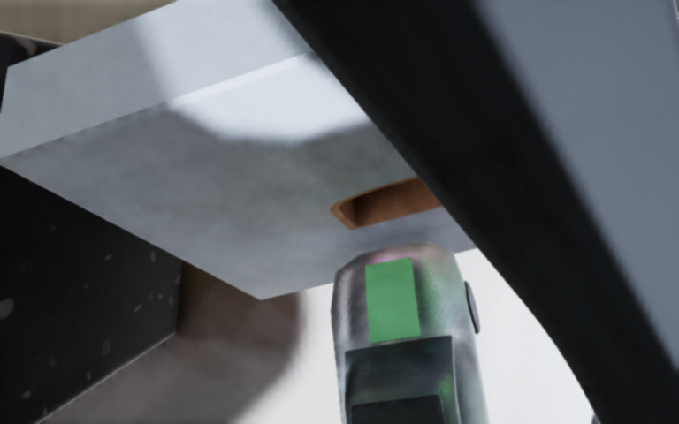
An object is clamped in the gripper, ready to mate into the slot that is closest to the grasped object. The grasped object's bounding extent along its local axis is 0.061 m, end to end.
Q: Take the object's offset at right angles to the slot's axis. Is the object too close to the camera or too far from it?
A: Too far
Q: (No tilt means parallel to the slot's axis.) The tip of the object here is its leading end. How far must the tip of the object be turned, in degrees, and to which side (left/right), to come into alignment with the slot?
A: 3 degrees, left
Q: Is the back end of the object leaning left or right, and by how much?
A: Left, 3°
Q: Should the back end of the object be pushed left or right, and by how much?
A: Right, 3°
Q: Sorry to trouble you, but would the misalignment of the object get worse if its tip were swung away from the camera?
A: Yes
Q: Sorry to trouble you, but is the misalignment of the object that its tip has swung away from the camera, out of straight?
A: Yes
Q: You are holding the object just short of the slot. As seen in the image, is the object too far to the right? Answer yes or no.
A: No
